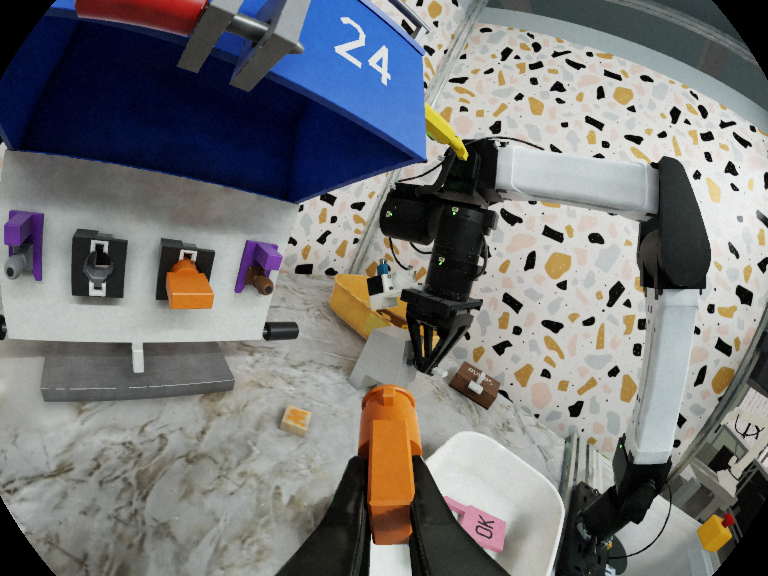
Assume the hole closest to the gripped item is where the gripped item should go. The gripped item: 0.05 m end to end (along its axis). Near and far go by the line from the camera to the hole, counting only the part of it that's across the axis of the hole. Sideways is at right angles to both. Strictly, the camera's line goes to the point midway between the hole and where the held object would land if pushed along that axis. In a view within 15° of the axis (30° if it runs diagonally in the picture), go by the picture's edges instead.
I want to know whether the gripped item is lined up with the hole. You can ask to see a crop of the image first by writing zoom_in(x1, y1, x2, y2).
zoom_in(380, 320, 480, 420)
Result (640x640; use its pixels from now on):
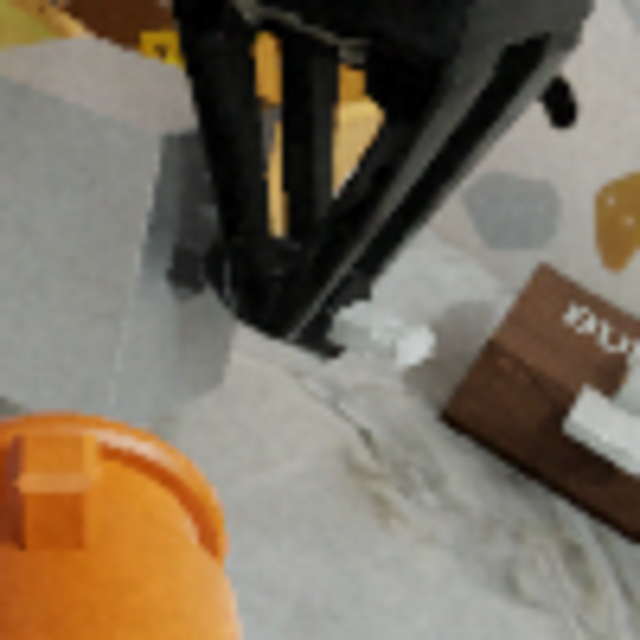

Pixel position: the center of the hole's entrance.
(198, 253)

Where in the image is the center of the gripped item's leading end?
(213, 259)

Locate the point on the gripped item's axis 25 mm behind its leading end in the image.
(314, 305)

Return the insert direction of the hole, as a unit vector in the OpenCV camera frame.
[-0.78, -0.21, 0.60]

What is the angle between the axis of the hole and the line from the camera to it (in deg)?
63 deg

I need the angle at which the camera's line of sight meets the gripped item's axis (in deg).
64 deg

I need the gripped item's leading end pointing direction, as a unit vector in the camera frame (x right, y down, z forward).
[-0.76, -0.25, 0.59]

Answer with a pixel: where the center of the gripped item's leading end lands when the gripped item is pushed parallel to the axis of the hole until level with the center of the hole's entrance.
(207, 256)

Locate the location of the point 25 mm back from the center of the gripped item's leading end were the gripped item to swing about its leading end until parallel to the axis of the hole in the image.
(316, 300)

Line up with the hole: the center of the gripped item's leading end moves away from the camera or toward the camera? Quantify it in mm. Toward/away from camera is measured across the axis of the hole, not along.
Can't tell exactly from this view: probably between 10 mm toward and 2 mm away. A closer look or another angle would help.
